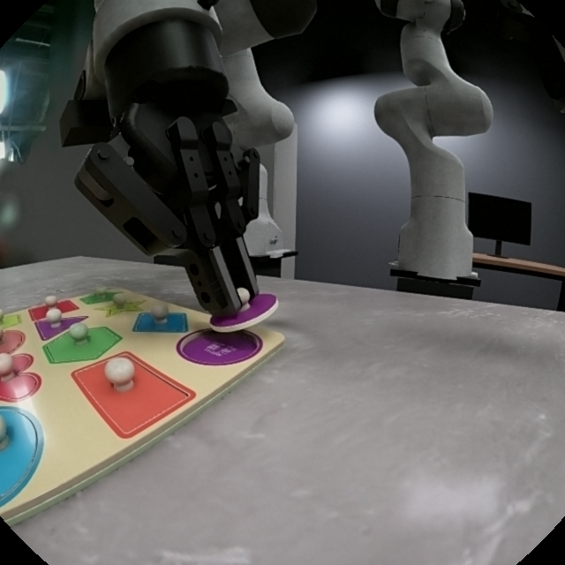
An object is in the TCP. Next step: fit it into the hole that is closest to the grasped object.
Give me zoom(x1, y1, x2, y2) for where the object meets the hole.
zoom(120, 230, 350, 460)
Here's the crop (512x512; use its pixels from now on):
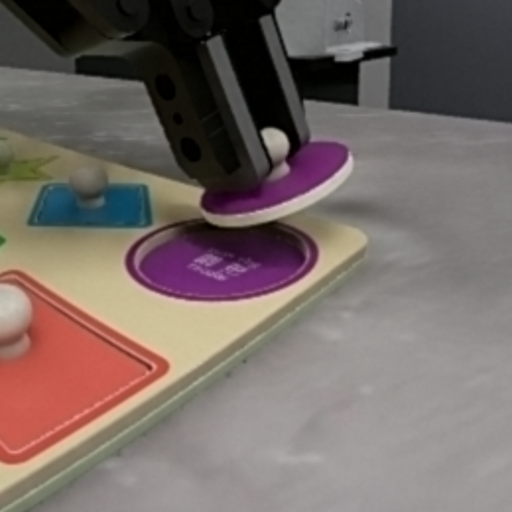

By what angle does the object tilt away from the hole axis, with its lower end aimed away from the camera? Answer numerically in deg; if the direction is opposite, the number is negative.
+1

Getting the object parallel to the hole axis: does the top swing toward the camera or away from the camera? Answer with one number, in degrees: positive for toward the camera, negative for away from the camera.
-1

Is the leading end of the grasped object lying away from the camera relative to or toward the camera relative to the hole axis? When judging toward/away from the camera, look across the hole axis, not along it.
away

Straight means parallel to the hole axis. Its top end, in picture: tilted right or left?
left

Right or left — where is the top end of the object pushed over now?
It is pushed over to the left.
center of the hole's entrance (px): [221, 252]
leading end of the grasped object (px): [277, 185]
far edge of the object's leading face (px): [272, 161]
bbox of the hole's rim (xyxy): [137, 220, 306, 295]
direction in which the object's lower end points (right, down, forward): [0.28, 0.92, 0.28]
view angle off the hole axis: 65°
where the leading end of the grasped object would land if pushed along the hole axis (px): [278, 230]
